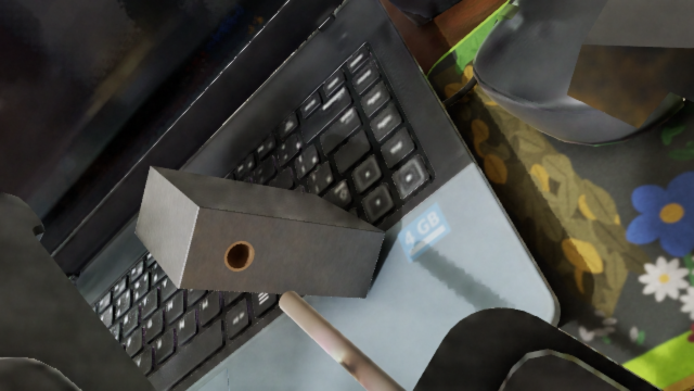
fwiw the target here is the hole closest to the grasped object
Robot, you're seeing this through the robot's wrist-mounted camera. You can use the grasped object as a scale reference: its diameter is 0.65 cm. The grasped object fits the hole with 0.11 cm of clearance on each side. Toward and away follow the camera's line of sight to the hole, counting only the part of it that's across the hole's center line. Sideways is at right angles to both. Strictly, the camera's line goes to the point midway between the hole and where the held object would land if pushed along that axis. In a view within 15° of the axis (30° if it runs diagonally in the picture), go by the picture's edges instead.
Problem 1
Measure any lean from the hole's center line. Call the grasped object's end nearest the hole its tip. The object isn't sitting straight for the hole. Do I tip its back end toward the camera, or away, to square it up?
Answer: Toward

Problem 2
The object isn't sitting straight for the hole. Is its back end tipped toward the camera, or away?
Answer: Away

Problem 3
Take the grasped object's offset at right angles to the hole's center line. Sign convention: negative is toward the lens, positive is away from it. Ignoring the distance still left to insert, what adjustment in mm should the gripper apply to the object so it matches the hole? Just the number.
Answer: -8.7
